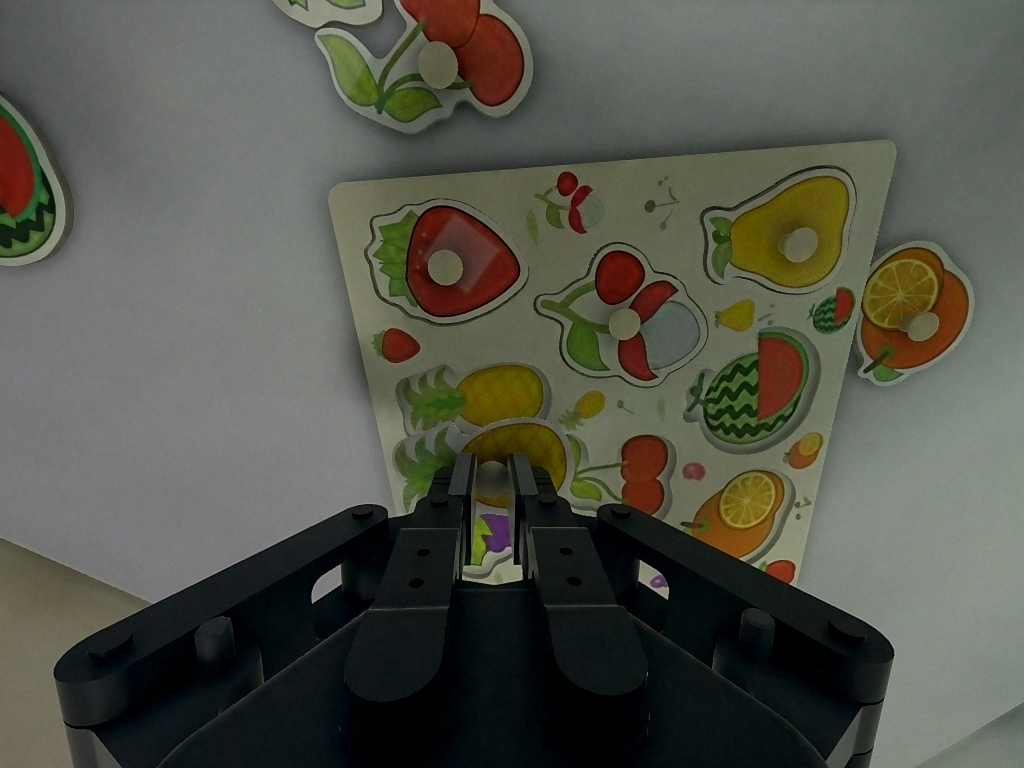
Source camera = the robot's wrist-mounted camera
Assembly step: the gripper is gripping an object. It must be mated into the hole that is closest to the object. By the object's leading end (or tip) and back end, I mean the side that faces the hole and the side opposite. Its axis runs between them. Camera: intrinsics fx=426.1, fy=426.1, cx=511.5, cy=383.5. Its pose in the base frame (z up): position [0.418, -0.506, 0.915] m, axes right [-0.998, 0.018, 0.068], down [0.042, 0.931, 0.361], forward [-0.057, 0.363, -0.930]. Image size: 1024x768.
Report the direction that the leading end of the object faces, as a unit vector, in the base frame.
[0.00, 0.39, -0.92]

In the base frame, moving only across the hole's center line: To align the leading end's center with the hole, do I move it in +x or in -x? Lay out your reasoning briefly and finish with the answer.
Move right ≈ -4.1 mm, along [-1.00, 0.05, 0.00]
Move away from the camera ≈ -9.8 mm, along [0.05, 1.00, 0.00]
x: -4.1 × -1.0 + -9.8 × 0.05 = 3.6 mm
Answer: +x

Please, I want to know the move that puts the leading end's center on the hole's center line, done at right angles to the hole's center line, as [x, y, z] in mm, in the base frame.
[3.6, -9.9, 0.0]

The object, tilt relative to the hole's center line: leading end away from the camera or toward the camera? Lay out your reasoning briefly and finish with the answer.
Leading end at [485, 466]
10 mm back along its center line: [485, 471]
If it were straight, that would be at [485, 481]
The difference has a component of 9.3 px toward the camera
At about 2.37 px/mm, that's 9.3 / 2.37 = 3.9 mm
Its back end leans asin(3.9 / 10) = 23° that way, so its leading end points away from the camera
Answer: away

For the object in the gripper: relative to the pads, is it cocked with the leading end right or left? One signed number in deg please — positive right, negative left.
0

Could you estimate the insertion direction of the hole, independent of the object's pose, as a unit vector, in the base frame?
[0.00, 0.00, -1.00]

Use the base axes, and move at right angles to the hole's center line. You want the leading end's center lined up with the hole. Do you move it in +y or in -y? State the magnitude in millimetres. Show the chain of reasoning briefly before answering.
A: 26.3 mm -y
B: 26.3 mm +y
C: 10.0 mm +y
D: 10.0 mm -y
Move right ≈ -4.1 mm, along [-1.00, 0.05, 0.00]
Move away from the camera ≈ -9.8 mm, along [0.05, 1.00, 0.00]
y: -4.1 × 0.05 + -9.8 × 1.0 = -10.0 mm
Answer: D

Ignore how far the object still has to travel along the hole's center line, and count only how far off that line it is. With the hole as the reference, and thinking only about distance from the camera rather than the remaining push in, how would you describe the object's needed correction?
Closer to the camera

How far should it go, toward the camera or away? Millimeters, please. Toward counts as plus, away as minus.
+9.8 mm

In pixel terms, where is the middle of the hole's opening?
[475, 405]

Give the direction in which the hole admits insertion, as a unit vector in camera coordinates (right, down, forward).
[-0.07, -0.36, 0.93]

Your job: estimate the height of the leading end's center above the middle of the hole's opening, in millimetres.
35.9

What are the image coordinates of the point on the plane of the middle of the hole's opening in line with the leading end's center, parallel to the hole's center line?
[484, 424]

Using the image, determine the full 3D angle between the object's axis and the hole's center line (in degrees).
23
